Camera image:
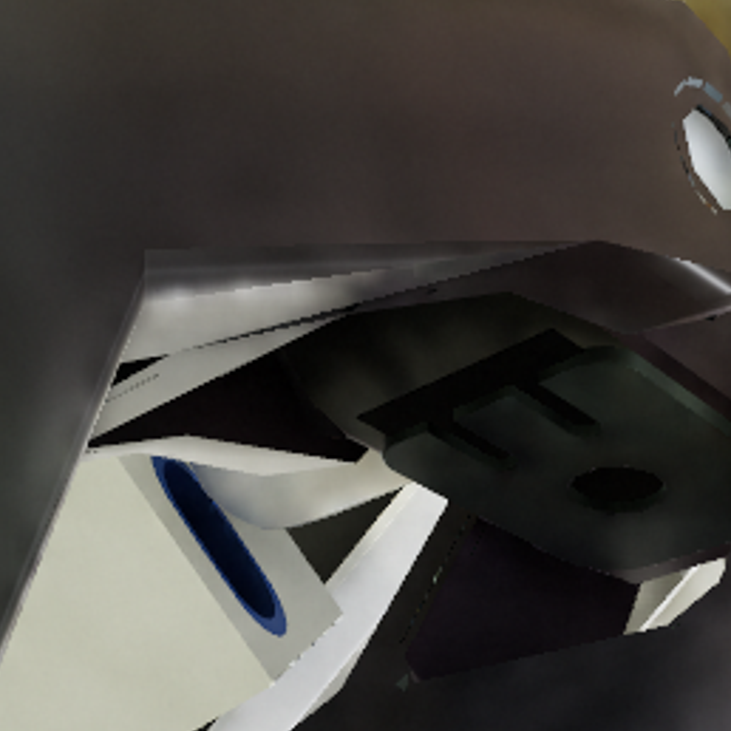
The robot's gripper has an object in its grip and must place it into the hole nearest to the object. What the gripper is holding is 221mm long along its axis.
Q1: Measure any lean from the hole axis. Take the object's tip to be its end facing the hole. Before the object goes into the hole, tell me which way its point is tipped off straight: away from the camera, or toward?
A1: Away
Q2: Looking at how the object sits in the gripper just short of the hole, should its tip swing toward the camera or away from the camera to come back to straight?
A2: Its tip should swing 22.2° toward the camera.
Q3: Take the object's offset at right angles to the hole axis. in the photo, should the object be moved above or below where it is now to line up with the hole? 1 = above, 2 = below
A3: 2
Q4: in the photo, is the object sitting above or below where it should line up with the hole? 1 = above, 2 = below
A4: 1
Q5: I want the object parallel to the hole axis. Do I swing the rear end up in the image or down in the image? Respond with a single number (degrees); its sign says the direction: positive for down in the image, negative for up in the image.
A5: -10.9
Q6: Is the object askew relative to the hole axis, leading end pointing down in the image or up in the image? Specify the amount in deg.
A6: up, 10.9°
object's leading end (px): (195, 461)
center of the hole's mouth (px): (219, 540)
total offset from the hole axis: 9.3 mm
